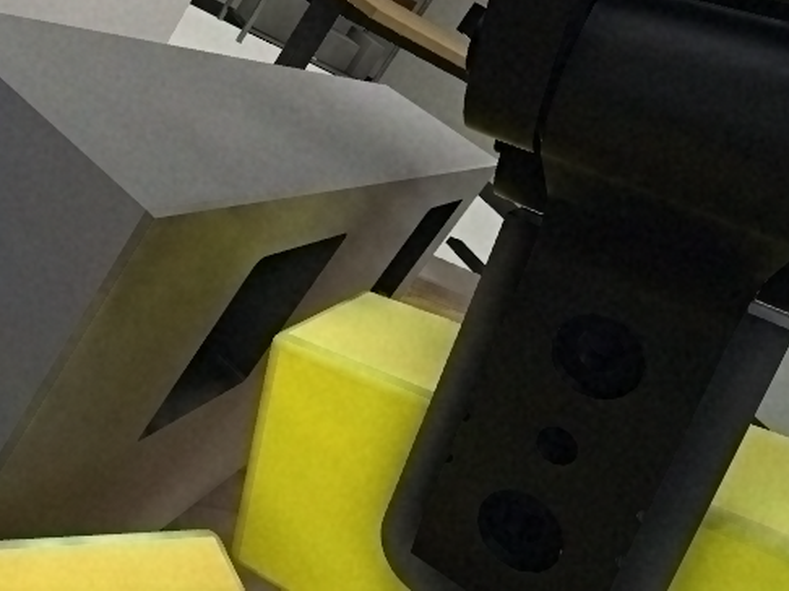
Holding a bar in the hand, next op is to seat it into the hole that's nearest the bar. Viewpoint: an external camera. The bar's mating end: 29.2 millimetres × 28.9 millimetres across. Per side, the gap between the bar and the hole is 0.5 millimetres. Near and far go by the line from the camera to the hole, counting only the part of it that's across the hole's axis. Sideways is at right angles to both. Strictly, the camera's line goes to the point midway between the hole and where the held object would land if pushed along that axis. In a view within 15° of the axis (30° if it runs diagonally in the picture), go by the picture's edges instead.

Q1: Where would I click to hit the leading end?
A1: (300, 409)

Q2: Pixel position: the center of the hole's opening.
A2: (251, 329)

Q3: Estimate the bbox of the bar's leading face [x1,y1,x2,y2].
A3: [224, 286, 362, 558]

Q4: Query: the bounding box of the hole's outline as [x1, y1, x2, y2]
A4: [135, 231, 349, 443]

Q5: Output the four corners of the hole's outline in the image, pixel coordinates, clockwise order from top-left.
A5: (259, 258), (349, 231), (244, 380), (135, 443)

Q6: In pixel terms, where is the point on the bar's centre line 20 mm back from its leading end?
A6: (450, 477)

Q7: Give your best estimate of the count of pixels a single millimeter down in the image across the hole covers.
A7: 7.4

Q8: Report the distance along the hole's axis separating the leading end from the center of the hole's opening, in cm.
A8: 1.12

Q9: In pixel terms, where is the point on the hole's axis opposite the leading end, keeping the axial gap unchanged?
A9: (314, 388)

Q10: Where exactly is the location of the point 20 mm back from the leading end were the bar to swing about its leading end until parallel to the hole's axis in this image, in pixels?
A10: (425, 528)

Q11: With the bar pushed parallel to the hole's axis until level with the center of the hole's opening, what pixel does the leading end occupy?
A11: (238, 350)

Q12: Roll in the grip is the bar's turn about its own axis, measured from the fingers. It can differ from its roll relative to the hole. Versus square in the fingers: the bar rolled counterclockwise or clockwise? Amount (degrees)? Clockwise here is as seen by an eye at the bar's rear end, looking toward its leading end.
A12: 1 degree counterclockwise

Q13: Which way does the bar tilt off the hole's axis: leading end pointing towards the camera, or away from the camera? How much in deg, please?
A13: 13 degrees away

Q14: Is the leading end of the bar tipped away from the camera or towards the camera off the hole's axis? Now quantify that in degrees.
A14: 13 degrees away

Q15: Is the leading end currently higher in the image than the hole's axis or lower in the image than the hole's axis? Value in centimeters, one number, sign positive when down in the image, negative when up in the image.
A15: +0.33

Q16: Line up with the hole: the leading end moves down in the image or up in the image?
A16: Up

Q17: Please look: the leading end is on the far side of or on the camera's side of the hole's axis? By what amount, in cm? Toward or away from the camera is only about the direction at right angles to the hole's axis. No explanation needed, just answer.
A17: 0.30 cm to the far side

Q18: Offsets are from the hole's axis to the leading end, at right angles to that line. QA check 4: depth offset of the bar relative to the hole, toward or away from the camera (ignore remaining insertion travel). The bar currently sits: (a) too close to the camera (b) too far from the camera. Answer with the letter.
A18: b

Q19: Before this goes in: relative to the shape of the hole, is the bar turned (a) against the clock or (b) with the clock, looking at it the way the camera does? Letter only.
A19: a

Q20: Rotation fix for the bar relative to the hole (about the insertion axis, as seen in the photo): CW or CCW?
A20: CW

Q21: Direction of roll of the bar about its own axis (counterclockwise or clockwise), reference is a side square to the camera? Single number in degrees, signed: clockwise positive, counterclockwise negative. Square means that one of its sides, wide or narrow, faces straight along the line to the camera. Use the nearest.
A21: -26

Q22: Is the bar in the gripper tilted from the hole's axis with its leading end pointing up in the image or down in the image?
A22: Down
